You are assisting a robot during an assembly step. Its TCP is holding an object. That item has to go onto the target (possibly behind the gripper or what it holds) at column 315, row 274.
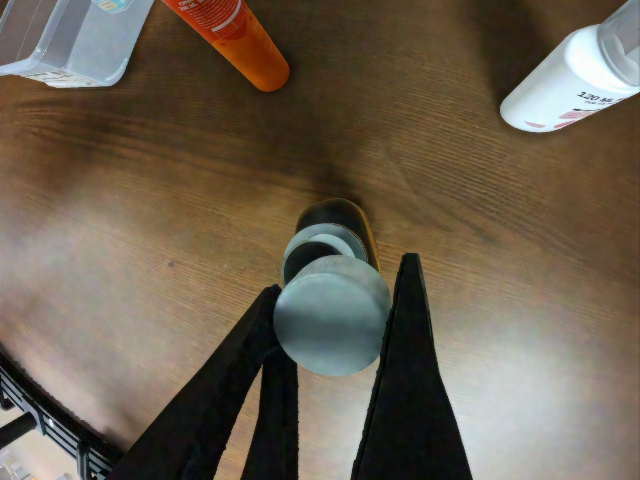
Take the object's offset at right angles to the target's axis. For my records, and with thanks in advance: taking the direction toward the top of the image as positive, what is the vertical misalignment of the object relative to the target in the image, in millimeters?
-8 mm
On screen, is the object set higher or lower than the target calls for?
lower
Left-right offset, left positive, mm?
-8 mm
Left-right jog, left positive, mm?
8 mm
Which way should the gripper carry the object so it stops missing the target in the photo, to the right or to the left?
It should carry it to the left.
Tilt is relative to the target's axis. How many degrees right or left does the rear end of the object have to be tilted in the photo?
3° right.
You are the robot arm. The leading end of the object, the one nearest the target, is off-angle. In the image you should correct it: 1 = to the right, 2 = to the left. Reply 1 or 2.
2
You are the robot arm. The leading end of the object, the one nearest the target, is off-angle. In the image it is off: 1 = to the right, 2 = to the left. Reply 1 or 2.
1
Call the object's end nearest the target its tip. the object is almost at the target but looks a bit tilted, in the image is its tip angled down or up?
its tip is angled up.
